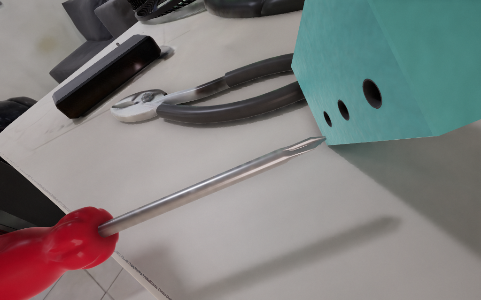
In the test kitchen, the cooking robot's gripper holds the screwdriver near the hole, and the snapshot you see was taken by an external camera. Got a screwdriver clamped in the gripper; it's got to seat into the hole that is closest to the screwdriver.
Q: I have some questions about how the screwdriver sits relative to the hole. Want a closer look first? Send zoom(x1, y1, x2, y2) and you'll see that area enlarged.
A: zoom(230, 70, 370, 210)
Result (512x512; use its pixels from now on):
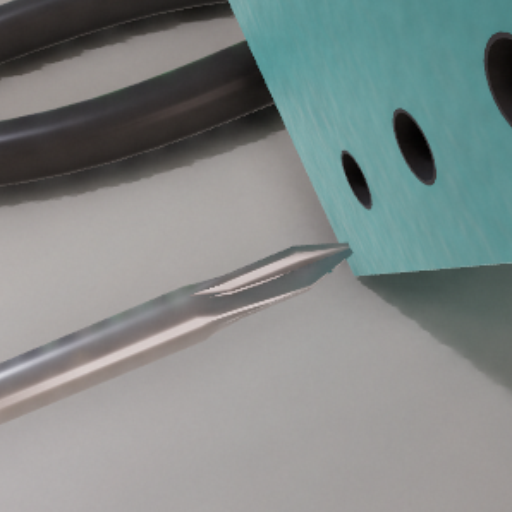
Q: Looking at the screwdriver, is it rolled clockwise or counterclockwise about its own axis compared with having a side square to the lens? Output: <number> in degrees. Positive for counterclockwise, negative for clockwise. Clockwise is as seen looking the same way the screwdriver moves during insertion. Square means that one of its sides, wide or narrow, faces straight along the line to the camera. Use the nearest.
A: 7
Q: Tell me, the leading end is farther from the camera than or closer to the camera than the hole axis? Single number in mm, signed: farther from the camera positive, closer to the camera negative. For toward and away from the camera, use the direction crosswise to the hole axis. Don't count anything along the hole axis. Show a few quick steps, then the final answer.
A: Leading end at (349, 248), hole at (413, 147)
Gap along the axis ≈ 8.0 mm
Pushed straight in, it lands at (430, 214)
Its miss has a component of 13.0 px farther from the camera
Scale that way ≈ 3.69 px/mm
Offset = 13.0 / 3.69 = 3.5 mm
So: 3.5
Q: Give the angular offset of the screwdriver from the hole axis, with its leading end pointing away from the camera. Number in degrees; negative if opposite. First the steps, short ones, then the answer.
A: If it were straight, the screwdriver would be seen about 78° from end-on
It's seen about 76° from end-on
Its tail end leans 78 - 76 = 2° closer to the camera, so its leading end points farther from the camera
So: 2
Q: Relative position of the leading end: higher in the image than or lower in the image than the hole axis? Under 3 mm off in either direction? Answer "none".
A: lower
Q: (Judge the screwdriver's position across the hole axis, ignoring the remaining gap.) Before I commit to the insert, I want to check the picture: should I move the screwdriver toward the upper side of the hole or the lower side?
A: Move it toward the upper side in the picture.
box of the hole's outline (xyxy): [394, 112, 433, 181]
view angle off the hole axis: 72 deg
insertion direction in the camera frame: [0.91, -0.40, -0.13]
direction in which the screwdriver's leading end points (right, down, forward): [0.91, -0.39, -0.11]
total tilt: 1 deg
